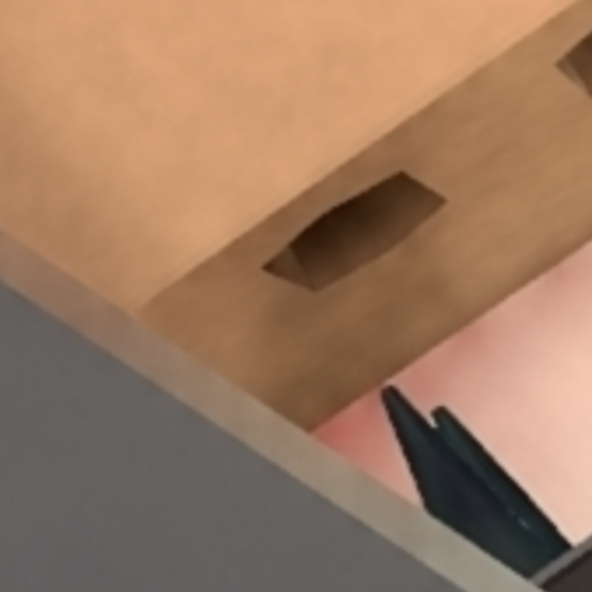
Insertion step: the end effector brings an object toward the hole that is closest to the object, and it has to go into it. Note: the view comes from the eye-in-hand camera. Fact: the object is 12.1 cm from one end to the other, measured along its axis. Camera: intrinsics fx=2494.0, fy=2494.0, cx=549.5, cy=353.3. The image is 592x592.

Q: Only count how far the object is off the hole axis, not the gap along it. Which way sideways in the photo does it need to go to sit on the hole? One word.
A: right

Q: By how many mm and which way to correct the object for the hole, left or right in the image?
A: 2 mm right

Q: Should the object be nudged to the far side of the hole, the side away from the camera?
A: Yes
